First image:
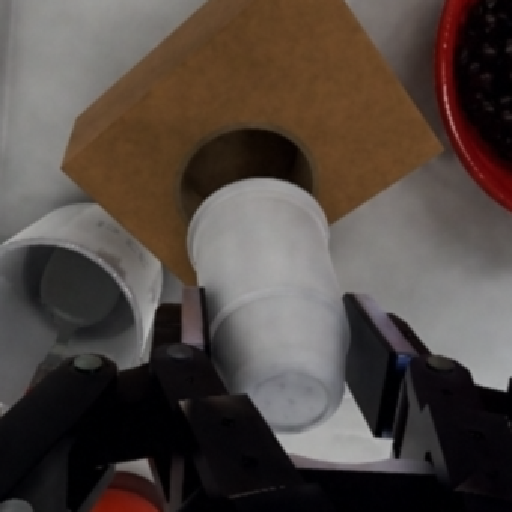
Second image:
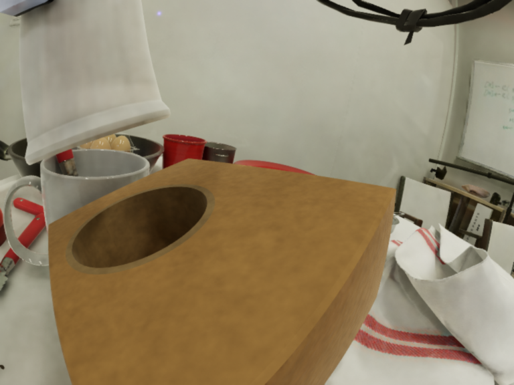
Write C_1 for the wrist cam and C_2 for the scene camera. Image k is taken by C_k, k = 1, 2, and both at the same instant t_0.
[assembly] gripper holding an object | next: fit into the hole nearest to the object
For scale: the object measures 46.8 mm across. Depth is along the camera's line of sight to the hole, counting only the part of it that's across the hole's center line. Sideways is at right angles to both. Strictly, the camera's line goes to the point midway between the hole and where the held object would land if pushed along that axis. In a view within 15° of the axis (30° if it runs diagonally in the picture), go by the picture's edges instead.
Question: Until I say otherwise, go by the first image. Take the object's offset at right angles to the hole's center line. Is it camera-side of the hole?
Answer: No.
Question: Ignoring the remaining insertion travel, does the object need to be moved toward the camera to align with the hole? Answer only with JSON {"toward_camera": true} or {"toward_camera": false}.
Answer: {"toward_camera": true}
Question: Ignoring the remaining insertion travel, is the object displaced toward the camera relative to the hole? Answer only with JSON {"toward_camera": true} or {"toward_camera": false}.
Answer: {"toward_camera": false}
